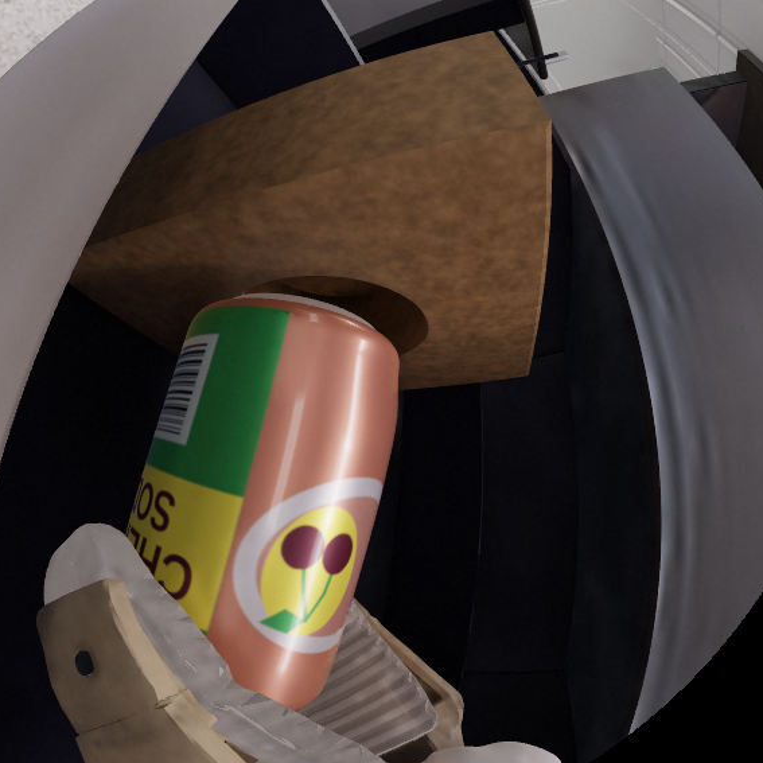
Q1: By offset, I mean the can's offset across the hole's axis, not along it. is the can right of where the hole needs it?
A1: no
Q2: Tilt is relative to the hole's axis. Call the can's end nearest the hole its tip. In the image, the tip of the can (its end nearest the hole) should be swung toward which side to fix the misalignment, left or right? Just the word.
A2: left
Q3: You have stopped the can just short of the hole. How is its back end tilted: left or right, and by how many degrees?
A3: Left, 6°
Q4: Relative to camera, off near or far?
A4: Near
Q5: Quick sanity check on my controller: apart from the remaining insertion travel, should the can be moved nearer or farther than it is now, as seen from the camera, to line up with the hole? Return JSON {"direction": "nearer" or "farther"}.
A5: {"direction": "farther"}
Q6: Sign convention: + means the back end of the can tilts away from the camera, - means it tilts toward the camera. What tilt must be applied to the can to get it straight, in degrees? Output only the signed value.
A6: -4
